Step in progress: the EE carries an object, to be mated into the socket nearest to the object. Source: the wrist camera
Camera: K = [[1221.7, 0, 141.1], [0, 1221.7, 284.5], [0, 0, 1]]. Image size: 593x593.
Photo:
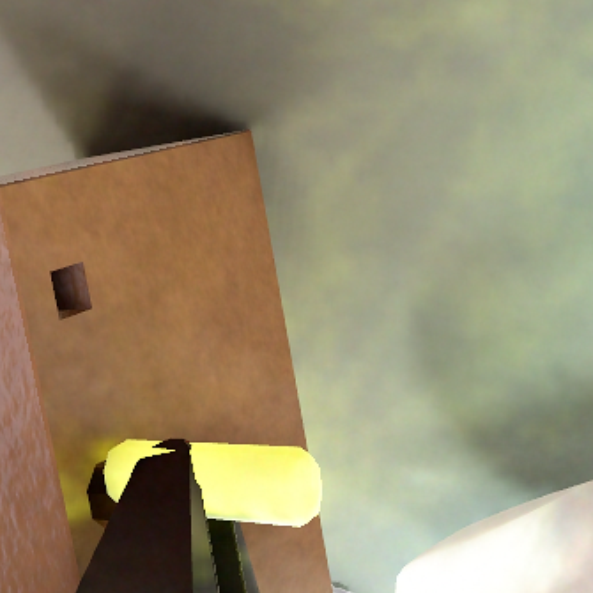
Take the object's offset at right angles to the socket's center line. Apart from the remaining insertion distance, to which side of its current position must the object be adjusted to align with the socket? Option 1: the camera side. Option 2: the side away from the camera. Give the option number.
1
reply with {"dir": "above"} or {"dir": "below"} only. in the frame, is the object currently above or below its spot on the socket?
{"dir": "above"}
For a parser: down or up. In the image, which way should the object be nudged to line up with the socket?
down
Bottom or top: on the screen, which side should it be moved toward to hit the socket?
bottom
